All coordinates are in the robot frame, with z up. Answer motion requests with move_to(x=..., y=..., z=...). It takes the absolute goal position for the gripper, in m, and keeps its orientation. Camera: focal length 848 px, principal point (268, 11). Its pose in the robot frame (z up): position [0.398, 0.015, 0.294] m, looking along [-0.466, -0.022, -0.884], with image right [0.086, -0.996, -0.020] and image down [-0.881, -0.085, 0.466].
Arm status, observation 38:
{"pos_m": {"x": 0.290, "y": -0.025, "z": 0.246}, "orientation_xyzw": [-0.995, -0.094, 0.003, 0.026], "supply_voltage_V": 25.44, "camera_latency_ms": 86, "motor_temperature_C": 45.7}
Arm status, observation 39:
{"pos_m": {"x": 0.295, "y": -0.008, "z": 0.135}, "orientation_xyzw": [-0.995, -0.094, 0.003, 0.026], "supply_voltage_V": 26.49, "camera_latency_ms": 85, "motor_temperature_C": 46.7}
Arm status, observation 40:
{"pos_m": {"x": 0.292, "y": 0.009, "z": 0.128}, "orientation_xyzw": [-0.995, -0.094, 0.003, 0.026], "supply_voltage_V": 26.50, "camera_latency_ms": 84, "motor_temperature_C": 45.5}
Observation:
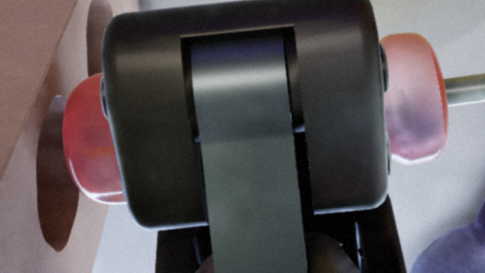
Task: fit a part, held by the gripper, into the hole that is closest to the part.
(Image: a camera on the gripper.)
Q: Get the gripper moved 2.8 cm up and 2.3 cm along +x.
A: move_to(x=0.315, y=0.009, z=0.156)
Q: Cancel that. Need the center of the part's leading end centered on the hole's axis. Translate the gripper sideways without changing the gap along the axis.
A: move_to(x=0.286, y=0.008, z=0.130)
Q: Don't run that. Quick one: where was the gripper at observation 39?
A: {"x": 0.295, "y": -0.008, "z": 0.135}
